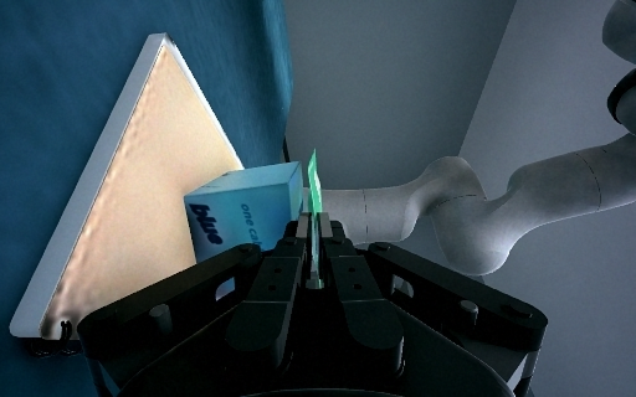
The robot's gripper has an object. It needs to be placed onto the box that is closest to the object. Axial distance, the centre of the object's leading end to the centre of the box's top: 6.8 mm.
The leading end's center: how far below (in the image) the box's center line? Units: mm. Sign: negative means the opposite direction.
+0.5

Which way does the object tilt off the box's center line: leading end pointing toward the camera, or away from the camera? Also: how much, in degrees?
toward, 1°

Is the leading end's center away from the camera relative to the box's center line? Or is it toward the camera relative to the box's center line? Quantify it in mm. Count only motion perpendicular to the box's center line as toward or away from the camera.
Hard to tell from this view: probably between 7.0 mm toward and 22.0 mm away. I'd look again from closer, or from another side.
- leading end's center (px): (309, 217)
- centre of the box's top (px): (300, 217)
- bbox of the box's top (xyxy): [287, 160, 308, 291]
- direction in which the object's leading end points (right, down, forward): [-1.00, 0.06, 0.05]
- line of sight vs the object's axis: 85°
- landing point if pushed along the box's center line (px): (300, 218)
